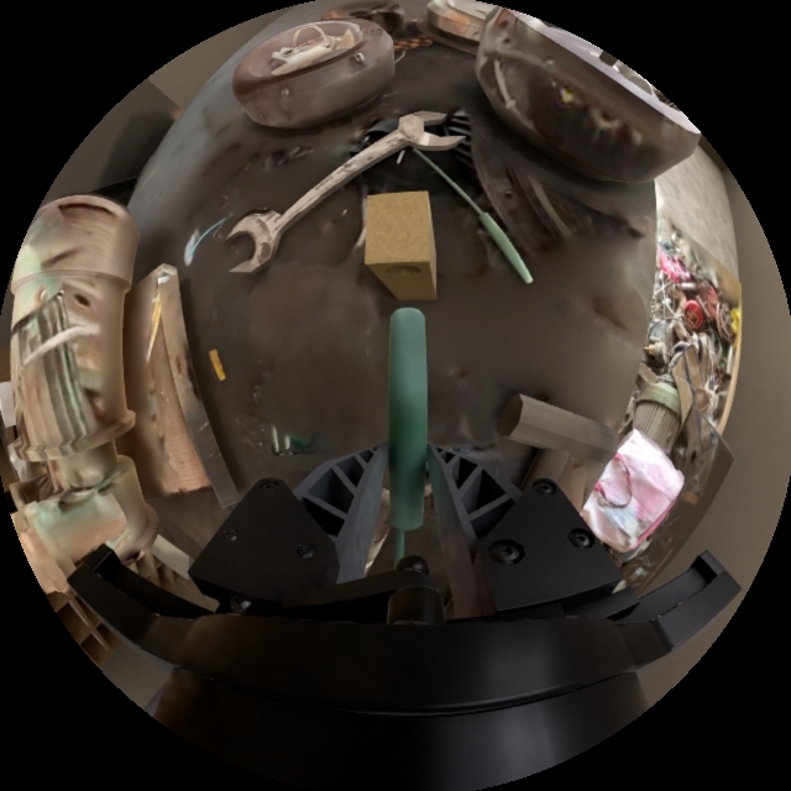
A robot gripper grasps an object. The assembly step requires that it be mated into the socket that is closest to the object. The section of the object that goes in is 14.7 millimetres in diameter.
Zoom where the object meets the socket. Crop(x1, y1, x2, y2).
crop(240, 150, 530, 440)
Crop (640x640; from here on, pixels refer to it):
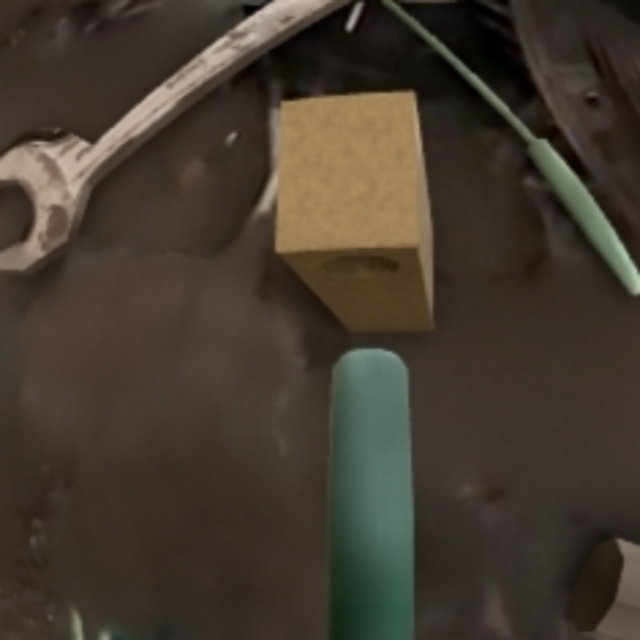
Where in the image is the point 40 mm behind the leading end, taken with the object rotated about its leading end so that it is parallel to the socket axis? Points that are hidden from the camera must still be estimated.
(367, 560)
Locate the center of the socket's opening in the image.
(361, 266)
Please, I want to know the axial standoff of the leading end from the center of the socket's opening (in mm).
22 mm
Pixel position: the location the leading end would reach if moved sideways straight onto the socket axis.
(360, 363)
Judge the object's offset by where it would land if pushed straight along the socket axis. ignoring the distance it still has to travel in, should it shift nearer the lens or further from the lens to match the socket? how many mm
further from the lens, 16 mm
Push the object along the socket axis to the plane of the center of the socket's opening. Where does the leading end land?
(370, 243)
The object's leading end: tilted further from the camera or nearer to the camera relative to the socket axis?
further
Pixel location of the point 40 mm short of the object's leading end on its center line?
(369, 564)
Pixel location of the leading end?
(369, 351)
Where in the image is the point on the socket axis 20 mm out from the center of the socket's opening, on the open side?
(360, 354)
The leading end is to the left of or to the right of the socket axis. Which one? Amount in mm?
right, 2 mm
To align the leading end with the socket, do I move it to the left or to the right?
left
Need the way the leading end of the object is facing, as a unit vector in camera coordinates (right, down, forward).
[0.01, -1.00, -0.02]
